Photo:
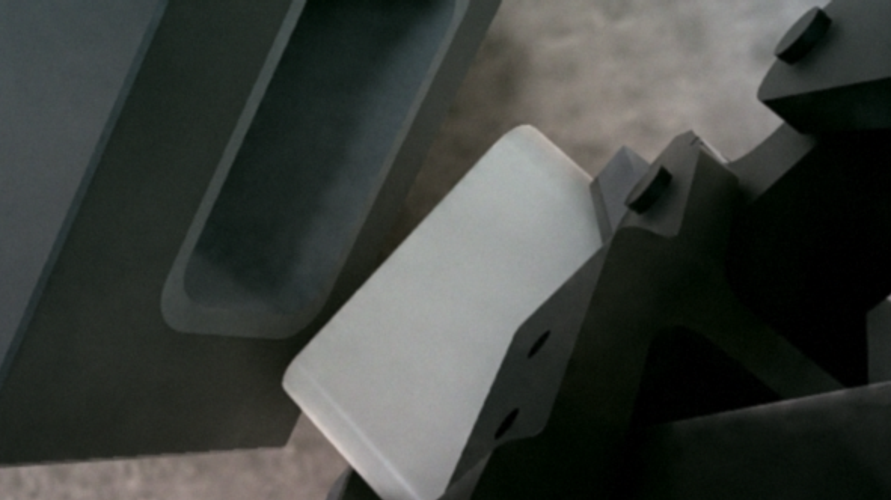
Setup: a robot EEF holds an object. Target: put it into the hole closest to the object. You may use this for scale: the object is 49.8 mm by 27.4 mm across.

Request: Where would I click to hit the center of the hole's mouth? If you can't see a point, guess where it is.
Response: [326, 136]

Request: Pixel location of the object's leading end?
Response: [422, 268]

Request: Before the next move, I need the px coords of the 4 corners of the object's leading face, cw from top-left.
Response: [521, 111], [559, 165], [341, 397], [266, 384]

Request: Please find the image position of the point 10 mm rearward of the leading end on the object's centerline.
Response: [470, 315]

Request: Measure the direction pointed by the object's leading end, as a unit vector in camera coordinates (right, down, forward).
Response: [-0.66, -0.67, 0.34]

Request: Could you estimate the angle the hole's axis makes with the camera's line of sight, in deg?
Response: 53°

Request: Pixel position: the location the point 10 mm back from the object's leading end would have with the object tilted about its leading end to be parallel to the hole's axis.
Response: [476, 300]

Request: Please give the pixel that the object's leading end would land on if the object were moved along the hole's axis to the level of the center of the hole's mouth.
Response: [380, 242]

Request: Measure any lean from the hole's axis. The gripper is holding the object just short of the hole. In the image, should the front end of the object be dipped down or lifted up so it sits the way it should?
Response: down

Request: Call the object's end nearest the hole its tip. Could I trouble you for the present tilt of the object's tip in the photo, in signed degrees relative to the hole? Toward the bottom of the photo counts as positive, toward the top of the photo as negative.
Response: -13°

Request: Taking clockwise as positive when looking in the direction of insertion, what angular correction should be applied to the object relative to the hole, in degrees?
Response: -11°

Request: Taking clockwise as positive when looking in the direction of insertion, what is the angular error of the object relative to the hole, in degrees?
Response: 11°

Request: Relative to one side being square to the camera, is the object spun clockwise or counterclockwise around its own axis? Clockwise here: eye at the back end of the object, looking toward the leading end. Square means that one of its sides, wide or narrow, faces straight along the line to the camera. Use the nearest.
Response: counterclockwise

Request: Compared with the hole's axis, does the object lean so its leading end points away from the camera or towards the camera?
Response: towards

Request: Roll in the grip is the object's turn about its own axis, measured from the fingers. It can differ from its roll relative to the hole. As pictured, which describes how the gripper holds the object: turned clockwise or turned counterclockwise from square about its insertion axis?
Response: It's held turned clockwise from square.

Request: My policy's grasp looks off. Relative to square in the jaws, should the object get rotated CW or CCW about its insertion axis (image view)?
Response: CCW

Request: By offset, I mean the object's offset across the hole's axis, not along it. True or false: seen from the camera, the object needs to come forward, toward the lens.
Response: True

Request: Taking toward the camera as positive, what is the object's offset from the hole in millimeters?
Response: -24 mm

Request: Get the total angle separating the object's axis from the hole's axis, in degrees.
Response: 16°
